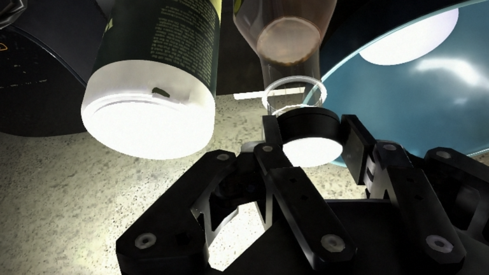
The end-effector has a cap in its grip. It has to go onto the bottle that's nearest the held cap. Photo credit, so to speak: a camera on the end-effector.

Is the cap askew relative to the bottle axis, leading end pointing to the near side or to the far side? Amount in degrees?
Far side, 1.0°
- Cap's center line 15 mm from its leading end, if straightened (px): [307, 149]
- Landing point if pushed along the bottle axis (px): [303, 117]
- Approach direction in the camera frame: [0.00, -0.87, 0.50]
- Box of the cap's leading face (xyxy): [271, 105, 339, 142]
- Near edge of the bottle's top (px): [293, 104]
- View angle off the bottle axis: 57.7°
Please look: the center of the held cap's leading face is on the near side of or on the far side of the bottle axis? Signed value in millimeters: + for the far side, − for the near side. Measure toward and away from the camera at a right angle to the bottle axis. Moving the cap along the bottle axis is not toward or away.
-2
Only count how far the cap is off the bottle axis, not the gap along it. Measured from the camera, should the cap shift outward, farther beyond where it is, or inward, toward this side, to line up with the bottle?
Outward
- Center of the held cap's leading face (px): [304, 125]
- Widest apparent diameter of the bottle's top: 57 px
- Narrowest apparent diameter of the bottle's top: 30 px
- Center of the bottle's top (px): [296, 120]
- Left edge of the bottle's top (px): [268, 123]
